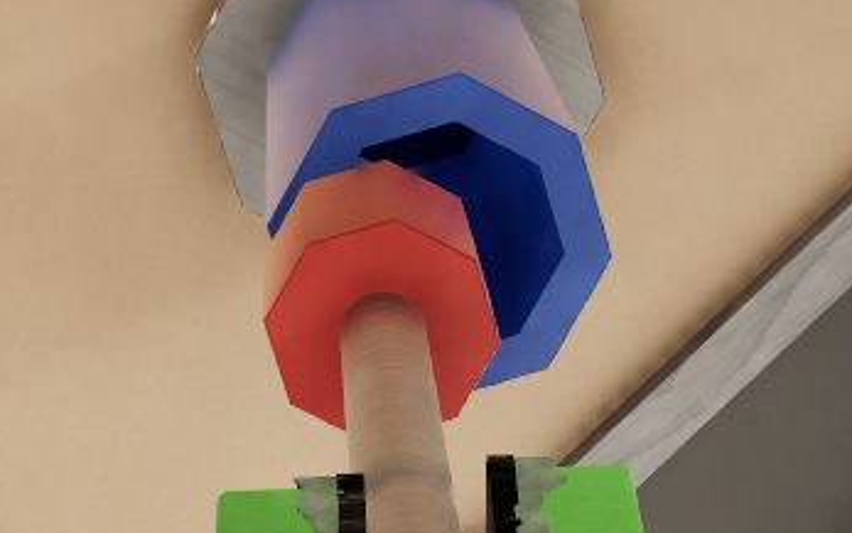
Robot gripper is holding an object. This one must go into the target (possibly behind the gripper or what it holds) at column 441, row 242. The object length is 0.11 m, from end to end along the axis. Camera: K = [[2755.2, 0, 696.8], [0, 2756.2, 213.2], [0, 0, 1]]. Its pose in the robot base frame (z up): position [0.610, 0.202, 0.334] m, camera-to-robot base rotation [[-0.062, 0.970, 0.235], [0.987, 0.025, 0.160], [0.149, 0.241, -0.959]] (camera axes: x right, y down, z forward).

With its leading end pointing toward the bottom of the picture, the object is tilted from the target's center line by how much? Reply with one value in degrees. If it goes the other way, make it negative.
0
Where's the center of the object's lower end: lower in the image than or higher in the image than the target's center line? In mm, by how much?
1 mm higher
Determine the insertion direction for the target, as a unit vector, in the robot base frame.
[0.00, 0.00, -1.00]
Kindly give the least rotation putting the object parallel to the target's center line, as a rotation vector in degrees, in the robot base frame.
[0, 0, 0]
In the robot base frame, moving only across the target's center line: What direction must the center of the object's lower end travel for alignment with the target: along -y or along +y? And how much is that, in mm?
7 mm +y
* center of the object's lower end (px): (374, 264)
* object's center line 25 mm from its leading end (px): (384, 347)
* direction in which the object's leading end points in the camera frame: [-0.14, -0.25, 0.96]
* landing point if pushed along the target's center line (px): (370, 234)
